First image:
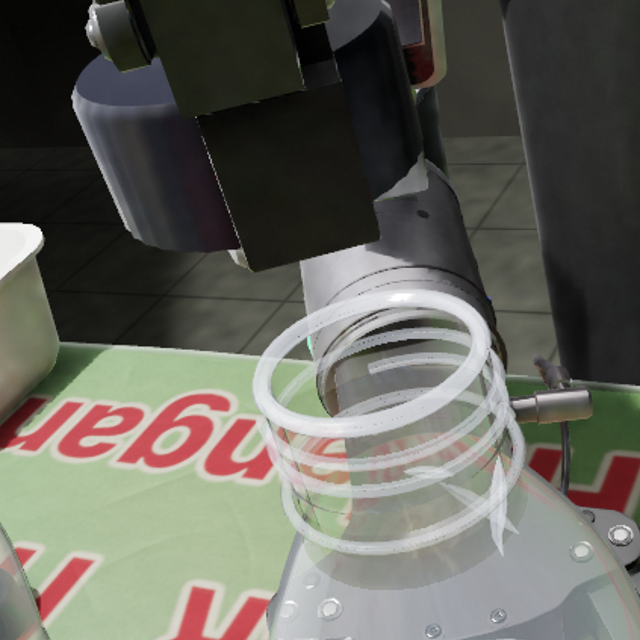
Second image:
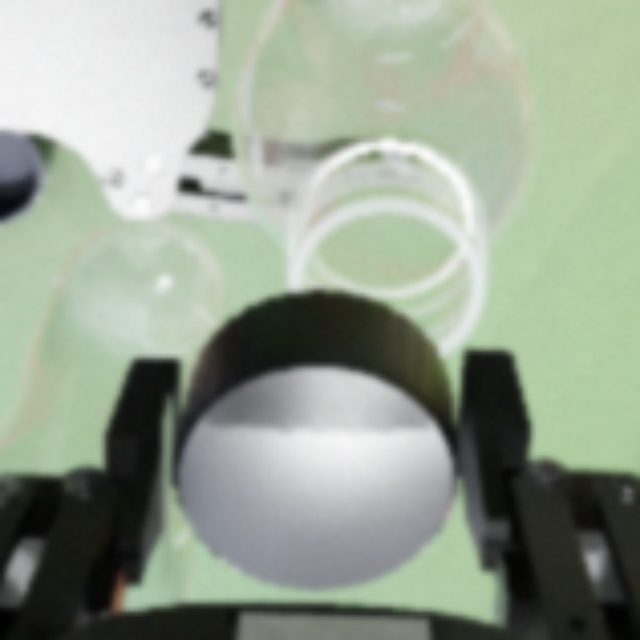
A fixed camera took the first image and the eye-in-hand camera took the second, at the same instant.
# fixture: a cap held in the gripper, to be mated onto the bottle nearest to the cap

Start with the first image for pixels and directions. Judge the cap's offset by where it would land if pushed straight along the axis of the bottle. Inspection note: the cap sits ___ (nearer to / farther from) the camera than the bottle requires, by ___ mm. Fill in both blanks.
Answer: Farther from, 10 mm
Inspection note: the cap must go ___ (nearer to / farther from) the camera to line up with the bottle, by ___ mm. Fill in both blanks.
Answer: Nearer to, 10 mm
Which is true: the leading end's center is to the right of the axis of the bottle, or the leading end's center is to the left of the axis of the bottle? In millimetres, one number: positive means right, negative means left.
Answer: -5
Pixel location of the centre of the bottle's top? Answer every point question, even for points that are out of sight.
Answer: (368, 350)
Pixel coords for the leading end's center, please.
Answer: (273, 173)
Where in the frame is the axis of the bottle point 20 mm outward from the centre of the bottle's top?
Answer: (330, 220)
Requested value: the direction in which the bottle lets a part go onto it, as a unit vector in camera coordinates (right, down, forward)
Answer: [0.19, 0.79, 0.58]
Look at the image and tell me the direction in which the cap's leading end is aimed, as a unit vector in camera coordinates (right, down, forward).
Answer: [0.20, 0.78, 0.59]
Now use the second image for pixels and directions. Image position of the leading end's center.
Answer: (320, 404)
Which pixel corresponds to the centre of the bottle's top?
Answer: (387, 291)
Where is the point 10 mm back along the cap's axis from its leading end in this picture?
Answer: (318, 447)
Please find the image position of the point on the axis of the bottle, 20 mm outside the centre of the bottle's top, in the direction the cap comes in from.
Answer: (389, 360)
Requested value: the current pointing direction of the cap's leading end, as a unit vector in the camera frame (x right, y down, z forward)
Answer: [-0.03, -0.37, 0.93]
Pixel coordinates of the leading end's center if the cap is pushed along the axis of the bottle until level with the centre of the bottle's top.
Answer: (325, 318)
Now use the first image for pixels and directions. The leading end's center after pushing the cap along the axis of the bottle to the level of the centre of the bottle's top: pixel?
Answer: (322, 324)
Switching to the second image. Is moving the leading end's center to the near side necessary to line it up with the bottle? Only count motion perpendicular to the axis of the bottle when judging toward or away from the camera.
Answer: yes
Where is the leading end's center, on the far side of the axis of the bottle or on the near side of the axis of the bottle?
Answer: far side
